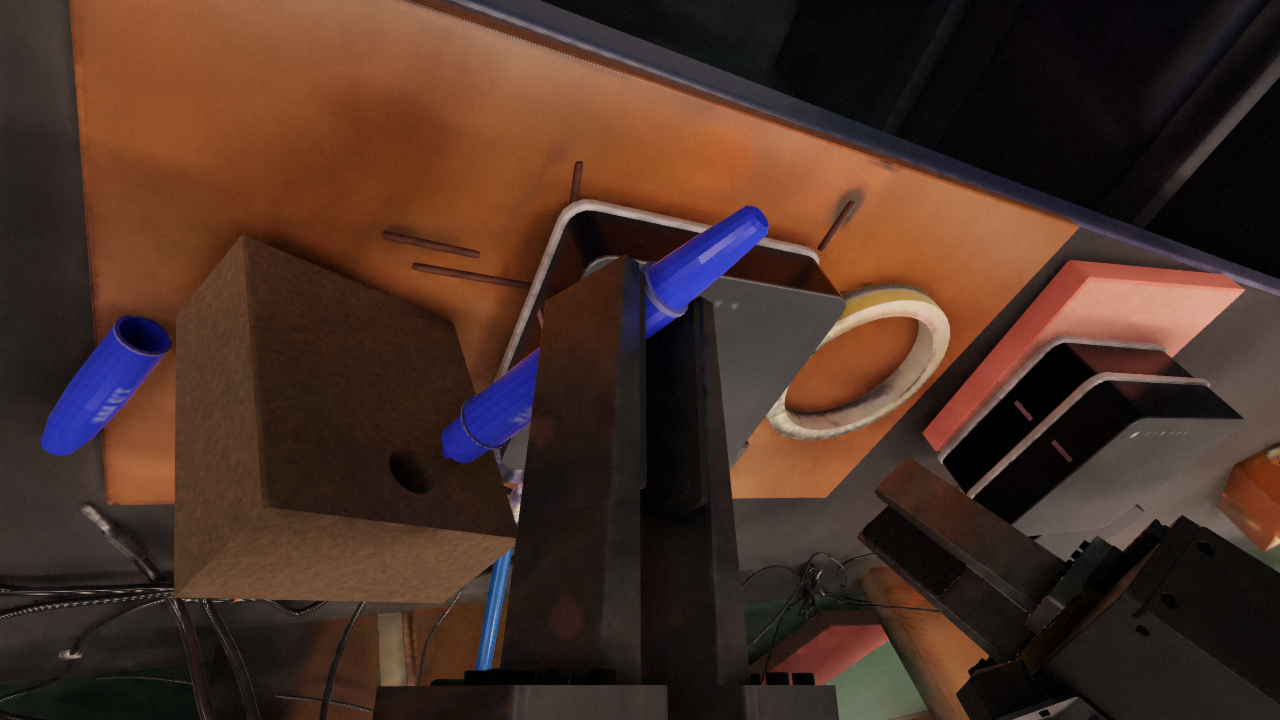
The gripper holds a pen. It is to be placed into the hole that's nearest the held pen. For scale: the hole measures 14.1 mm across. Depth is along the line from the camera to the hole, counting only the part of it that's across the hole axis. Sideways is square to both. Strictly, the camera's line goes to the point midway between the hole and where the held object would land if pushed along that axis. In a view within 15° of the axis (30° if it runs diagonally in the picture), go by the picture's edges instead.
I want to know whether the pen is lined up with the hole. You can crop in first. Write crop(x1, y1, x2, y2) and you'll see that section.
crop(370, 350, 580, 560)
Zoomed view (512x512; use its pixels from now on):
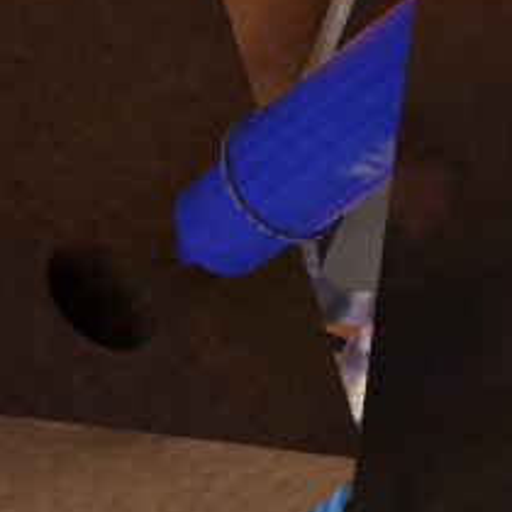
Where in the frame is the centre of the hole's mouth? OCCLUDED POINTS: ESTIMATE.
(103, 294)
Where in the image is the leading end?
(182, 255)
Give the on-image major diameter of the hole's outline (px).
130 px
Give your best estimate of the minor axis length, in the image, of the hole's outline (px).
85 px
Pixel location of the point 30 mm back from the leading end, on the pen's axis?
(339, 139)
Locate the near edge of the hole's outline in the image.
(70, 324)
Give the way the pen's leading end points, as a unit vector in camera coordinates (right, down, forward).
[-0.69, 0.47, 0.55]
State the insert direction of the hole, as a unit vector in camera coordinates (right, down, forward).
[-0.72, 0.61, 0.32]
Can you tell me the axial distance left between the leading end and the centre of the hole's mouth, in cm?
0.48 cm
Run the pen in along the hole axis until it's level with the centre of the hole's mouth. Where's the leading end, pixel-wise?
(156, 279)
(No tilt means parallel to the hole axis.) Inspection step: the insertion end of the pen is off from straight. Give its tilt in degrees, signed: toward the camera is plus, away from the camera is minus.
-15°
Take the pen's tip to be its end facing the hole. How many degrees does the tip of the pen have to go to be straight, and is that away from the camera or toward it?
15°, toward the camera
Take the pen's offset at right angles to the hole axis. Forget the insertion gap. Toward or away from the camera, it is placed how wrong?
Too far away from the camera
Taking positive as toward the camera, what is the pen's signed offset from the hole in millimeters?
-8.4 mm
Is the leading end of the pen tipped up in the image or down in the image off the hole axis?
Up
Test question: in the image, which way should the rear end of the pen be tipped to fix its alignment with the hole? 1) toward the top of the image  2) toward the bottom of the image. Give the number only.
1
